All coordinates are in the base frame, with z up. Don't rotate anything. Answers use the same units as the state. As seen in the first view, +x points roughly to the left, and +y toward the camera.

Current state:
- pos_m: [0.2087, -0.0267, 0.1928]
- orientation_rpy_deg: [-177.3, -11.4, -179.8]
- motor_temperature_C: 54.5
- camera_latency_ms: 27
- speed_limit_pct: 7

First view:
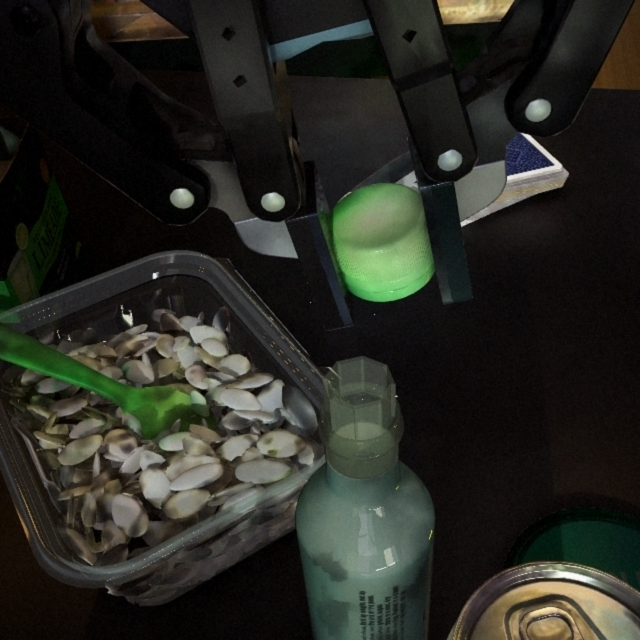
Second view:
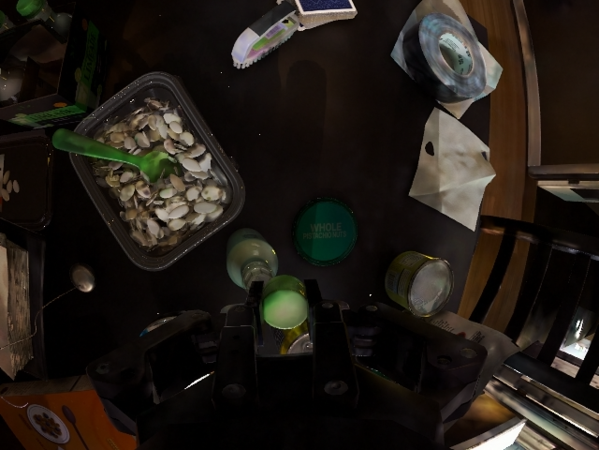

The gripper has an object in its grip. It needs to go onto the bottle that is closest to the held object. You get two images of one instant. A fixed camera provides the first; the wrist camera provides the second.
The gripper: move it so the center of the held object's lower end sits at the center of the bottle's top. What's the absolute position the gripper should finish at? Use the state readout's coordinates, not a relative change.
[0.2179, -0.0203, 0.1565]

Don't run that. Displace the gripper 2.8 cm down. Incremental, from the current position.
[0.0000, 0.0000, -0.0280]
